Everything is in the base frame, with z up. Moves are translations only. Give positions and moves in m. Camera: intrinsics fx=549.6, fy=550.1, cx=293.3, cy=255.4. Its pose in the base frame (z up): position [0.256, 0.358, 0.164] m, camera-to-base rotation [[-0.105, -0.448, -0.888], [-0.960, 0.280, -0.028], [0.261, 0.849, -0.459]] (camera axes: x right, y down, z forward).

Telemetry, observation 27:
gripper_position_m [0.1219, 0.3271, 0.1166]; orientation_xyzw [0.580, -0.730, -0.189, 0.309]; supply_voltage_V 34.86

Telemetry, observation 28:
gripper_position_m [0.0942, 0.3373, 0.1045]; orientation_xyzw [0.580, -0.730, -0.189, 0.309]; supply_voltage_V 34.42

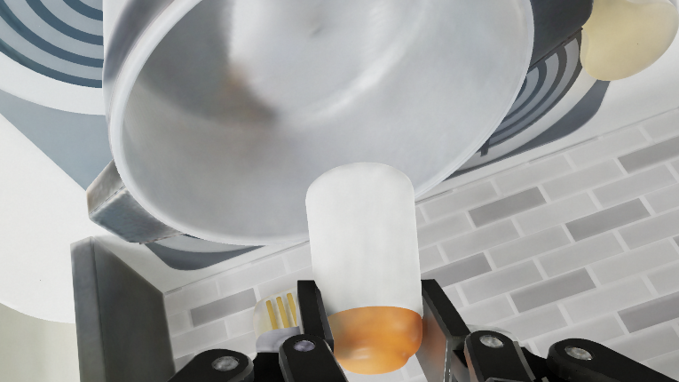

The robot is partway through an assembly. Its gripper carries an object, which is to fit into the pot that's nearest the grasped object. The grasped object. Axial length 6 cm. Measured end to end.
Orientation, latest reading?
[0.580, -0.730, -0.189, 0.309]
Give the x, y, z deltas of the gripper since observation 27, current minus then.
[-0.0277, 0.0102, -0.0121]
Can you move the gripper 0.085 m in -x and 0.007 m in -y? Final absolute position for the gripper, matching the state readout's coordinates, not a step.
[0.0092, 0.3303, 0.1045]
